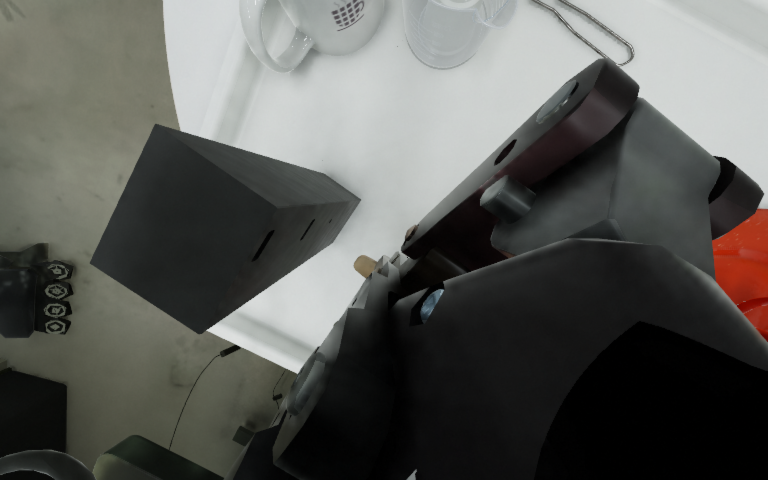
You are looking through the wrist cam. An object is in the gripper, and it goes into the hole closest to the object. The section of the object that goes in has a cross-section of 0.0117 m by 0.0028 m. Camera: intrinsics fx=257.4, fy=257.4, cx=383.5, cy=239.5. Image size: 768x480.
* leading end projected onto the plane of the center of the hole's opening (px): (308, 226)

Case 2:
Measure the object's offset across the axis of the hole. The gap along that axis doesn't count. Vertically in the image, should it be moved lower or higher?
Lower

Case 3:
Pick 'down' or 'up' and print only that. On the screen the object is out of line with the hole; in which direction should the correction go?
down
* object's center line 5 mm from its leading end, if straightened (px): (364, 265)
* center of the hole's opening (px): (307, 229)
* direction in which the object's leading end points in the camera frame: [-0.81, -0.58, -0.06]

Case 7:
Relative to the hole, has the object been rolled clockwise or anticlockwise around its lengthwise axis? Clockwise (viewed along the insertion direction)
anticlockwise

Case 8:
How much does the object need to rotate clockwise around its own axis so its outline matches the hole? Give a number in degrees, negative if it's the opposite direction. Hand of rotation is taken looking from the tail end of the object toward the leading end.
13
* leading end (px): (356, 259)
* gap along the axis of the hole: 28 mm

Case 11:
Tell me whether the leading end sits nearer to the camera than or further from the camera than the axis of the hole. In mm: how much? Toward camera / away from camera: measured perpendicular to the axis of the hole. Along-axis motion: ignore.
Hard to tell from this view: somewhere between 5 mm nearer and 5 mm further. I'd look again from closer, or from another side.
